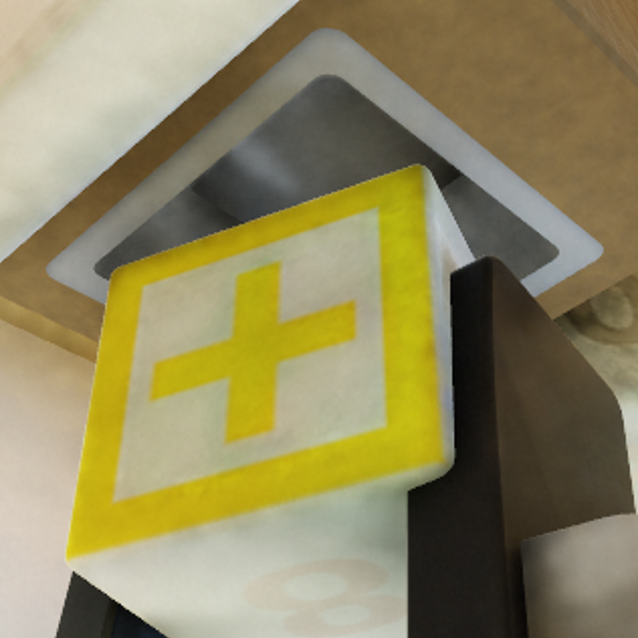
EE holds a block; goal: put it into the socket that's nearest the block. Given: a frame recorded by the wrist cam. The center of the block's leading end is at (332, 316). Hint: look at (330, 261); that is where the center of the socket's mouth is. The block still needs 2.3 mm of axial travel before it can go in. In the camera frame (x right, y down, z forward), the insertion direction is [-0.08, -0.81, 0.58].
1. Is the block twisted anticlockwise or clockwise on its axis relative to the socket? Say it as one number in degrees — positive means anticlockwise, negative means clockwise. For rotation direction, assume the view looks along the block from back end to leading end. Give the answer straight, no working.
-20.7
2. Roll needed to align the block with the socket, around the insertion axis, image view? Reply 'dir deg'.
ccw 20.7
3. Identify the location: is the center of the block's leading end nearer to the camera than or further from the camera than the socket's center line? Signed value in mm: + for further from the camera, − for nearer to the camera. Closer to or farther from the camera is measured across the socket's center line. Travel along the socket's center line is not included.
5.0
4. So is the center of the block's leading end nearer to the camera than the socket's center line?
no
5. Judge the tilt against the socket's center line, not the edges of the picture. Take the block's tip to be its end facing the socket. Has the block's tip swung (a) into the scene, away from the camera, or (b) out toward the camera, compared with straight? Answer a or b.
a
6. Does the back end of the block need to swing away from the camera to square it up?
Yes
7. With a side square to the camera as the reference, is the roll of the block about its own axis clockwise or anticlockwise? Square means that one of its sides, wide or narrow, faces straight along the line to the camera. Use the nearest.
anticlockwise
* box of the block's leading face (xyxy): [104, 154, 530, 437]
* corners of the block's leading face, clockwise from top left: (104, 262), (425, 154), (530, 363), (263, 437)
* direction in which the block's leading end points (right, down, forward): [-0.05, -0.80, 0.60]
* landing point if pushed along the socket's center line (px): (331, 297)
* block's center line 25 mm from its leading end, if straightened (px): (349, 563)
